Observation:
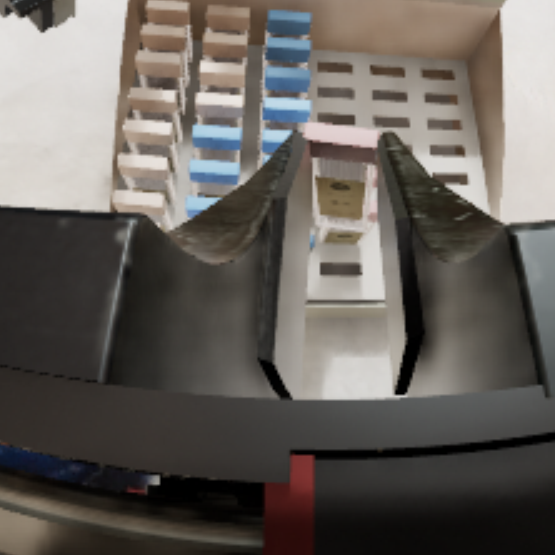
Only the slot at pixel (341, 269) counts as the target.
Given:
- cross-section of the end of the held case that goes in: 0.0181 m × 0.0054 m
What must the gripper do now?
Tilt the held case's back end 10.0° right, pivoting on its bottom. Roll it 9.4° counterclockwise, as seen from its back end. Shift the held case 6.5 mm right and 8.0 mm down in the image. Then guide it straight in.
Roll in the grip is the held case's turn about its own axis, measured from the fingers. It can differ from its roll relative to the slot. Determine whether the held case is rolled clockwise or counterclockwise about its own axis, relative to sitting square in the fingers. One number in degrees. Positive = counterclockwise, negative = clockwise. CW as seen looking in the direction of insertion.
-8.4
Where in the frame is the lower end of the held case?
(341, 222)
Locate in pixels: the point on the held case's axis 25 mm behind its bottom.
(341, 200)
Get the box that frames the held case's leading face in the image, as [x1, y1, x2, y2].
[315, 212, 368, 233]
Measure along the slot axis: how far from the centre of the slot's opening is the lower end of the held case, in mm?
Can't tell exactly from this far: about 27 to 53 mm. A closer look would help.
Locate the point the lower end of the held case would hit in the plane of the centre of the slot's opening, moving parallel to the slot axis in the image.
(325, 250)
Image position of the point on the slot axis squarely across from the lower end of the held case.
(360, 245)
